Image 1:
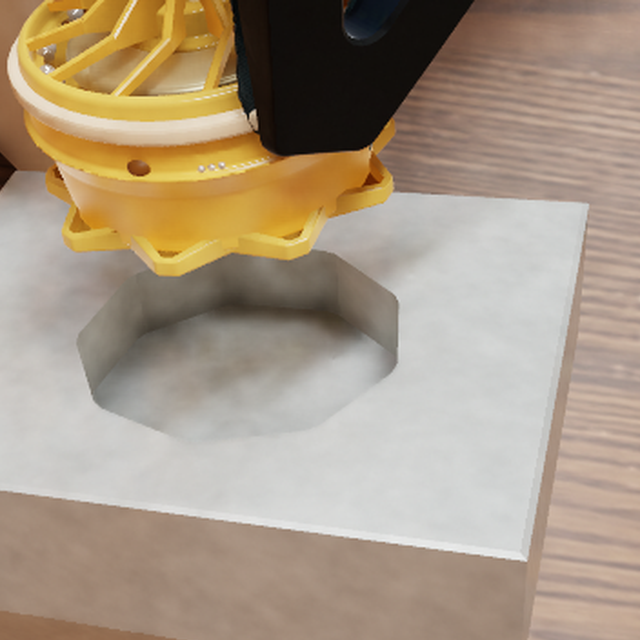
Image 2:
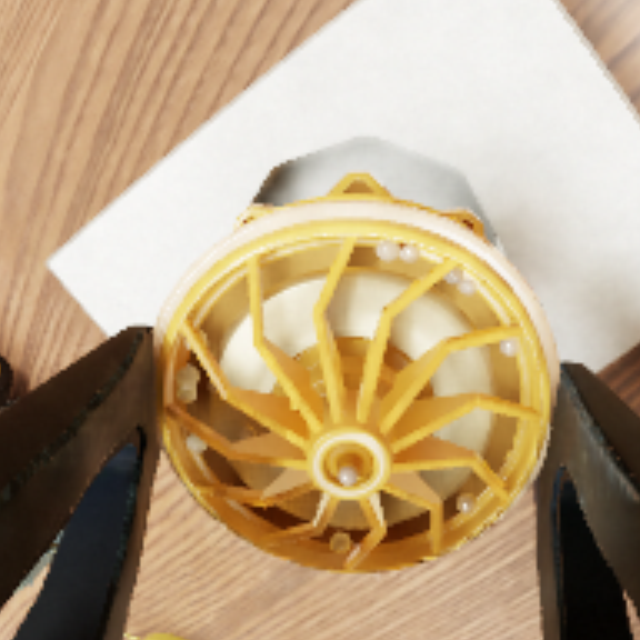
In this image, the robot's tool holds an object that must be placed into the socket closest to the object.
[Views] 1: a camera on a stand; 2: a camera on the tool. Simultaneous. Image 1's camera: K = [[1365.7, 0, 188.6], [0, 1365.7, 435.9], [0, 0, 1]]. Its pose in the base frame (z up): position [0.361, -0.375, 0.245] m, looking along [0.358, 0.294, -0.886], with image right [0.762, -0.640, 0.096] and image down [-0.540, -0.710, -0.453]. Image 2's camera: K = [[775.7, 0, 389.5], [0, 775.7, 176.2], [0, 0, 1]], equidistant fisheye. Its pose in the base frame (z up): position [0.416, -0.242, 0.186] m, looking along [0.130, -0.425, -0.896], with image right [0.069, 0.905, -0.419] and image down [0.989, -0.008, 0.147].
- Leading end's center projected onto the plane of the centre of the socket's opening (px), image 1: [240, 335]
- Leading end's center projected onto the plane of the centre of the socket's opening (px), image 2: [362, 275]
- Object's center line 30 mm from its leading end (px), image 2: [347, 437]
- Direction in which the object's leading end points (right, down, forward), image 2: [0.00, -0.17, 0.99]
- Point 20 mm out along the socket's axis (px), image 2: [361, 317]
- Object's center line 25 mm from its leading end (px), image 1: [195, 10]
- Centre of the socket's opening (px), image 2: [364, 275]
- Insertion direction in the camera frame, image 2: [-0.01, -0.21, 0.98]
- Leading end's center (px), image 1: [221, 175]
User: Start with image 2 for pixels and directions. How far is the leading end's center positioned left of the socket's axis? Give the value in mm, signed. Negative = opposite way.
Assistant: 0.4
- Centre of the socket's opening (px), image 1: [238, 334]
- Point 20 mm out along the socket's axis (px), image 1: [225, 225]
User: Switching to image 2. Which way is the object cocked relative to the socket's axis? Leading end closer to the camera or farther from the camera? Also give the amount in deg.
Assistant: Farther, 3 deg
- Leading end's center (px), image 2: [356, 340]
